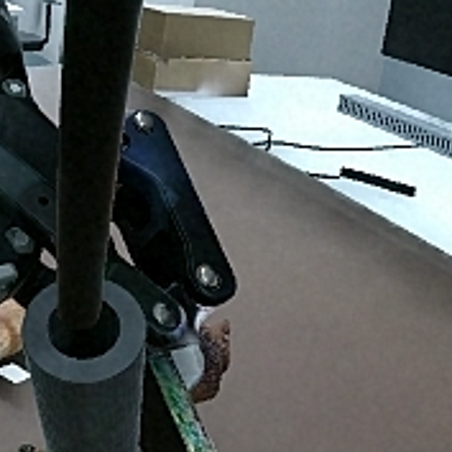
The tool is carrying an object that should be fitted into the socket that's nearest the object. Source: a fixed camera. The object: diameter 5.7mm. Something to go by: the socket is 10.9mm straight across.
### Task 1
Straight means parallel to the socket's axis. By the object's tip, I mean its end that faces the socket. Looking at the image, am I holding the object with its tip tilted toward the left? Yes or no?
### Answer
Yes

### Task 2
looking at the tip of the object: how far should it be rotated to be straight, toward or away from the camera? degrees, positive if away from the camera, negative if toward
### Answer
-6.6°

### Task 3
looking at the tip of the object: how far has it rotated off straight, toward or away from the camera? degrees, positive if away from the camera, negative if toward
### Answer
+6.6°

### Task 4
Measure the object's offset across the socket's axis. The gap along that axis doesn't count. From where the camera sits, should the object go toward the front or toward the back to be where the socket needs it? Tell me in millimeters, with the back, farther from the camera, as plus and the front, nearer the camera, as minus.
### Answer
+3.2 mm

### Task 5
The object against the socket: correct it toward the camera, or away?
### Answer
away
